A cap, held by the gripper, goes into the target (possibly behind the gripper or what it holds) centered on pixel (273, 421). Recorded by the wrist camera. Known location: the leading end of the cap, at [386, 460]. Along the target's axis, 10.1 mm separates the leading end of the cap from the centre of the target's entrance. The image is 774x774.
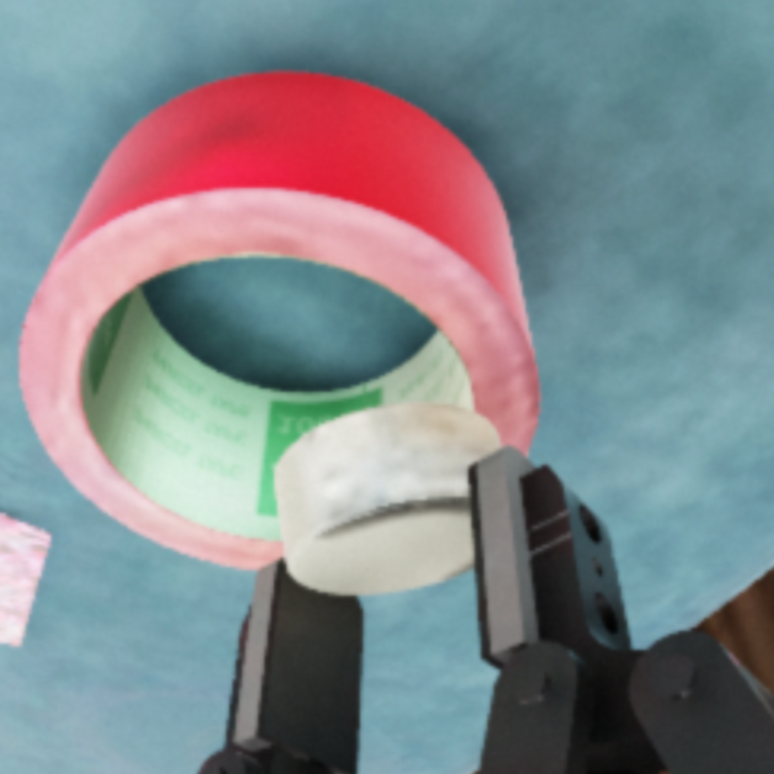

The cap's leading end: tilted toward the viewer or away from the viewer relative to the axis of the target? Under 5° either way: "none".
Toward

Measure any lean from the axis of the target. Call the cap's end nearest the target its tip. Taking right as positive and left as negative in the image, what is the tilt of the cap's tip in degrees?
-12°

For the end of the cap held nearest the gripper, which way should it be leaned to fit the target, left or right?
left

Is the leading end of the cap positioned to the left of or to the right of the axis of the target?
Right

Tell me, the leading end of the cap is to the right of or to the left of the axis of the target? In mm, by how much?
Right, 21.1 mm
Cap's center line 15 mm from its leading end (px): [403, 536]
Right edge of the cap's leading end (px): [495, 446]
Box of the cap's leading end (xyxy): [273, 399, 497, 510]
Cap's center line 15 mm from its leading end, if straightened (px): [386, 526]
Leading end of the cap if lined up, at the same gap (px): [268, 461]
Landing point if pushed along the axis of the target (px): [386, 420]
